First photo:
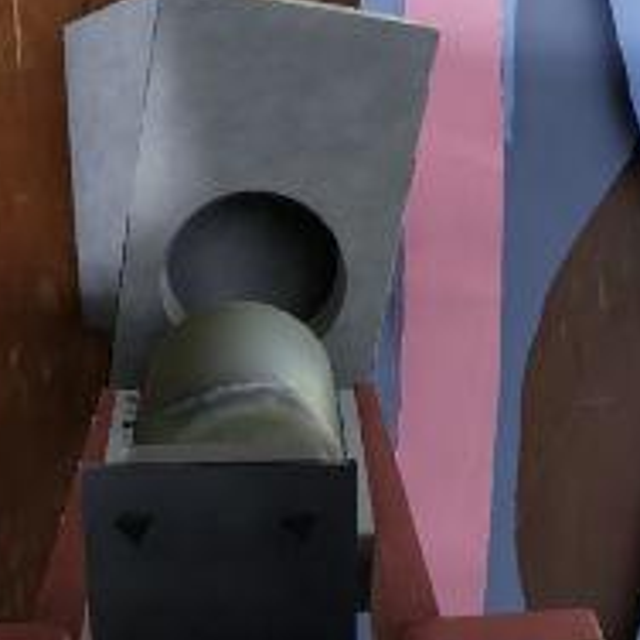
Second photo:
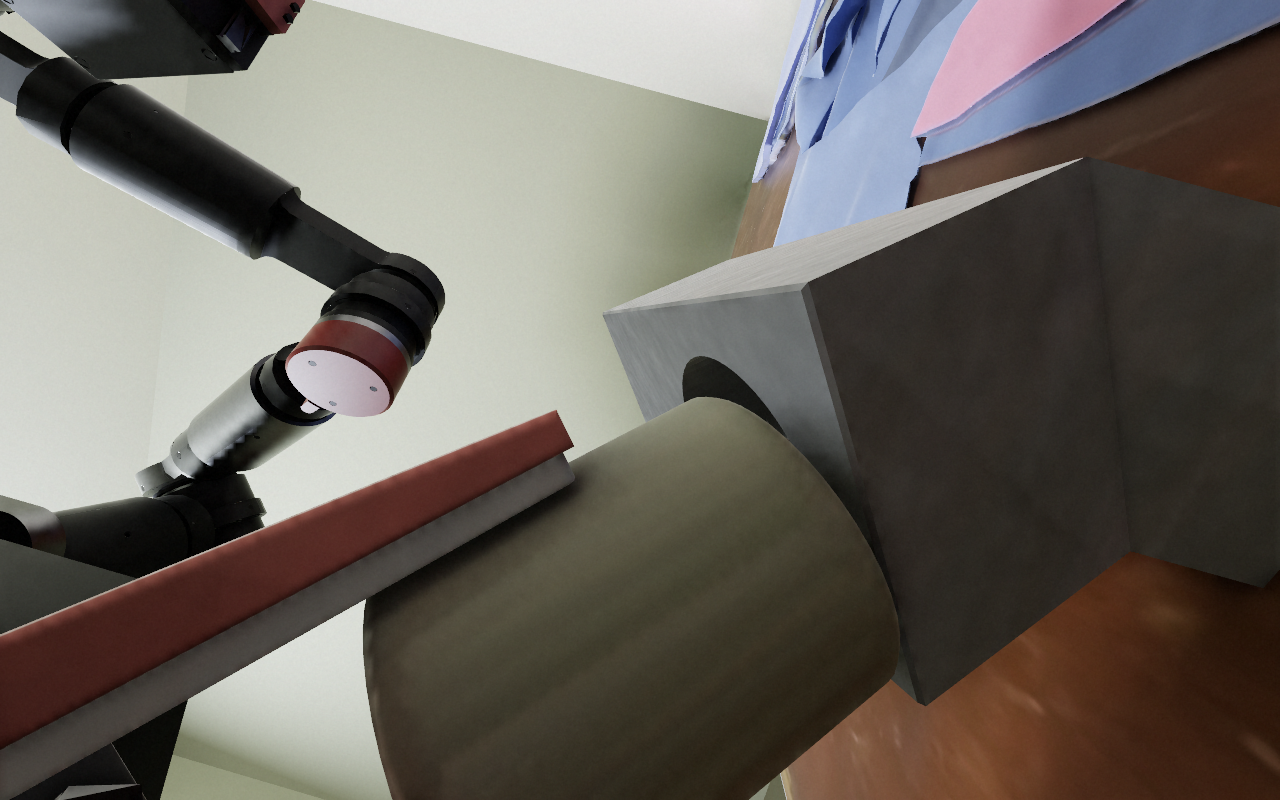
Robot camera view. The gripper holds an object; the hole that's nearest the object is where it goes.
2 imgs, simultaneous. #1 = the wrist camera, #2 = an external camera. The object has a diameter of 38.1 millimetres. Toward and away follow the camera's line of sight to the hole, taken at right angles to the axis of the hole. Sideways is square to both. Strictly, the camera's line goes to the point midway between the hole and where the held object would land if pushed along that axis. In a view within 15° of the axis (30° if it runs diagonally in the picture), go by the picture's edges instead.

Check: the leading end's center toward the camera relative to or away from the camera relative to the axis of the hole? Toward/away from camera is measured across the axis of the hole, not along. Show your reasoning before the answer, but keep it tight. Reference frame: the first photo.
The first photo: leading end at (240, 384), hole at (253, 282)
The second photo: leading end at (771, 527), hole at (740, 460)
Let g be the gap along the axis, d the offset away from the first photo's camera, and s the offset to the right in the first photo
s ≈ -3.7 mm
In the first photo it looks 20.7 mm out along the axis: 0.3 g + 0.95 d + 0.03 s = 20.7
In the second photo it looks 0.8 mm out along the axis: 0.94 g - 0.33 d - 0.1 s = 0.8
Solving: g = 7.3 mm, d = 19.6 mm
Final answer: Away

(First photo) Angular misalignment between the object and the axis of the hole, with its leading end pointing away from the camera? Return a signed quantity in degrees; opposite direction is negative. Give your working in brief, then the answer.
If it were straight, the object would be seen about 23° from end-on
It's seen about 26° from end-on
Its tail end leans 26 - 23 = 3° away from the camera, so its leading end points toward the camera
Final answer: -3

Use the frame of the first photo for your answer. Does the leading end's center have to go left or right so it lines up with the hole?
Right
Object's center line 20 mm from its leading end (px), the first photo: (239, 430)
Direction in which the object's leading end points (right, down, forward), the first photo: [0.02, -0.38, 0.92]
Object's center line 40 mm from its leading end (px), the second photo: (467, 723)
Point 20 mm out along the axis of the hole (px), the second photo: (637, 515)
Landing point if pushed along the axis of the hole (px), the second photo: (818, 499)
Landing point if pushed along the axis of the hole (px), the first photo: (239, 370)

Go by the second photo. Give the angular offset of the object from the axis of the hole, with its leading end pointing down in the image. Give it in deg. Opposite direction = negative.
-2

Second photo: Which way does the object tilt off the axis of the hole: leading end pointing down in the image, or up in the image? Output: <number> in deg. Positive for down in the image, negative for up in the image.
-2

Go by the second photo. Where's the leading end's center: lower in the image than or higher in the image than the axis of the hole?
Lower
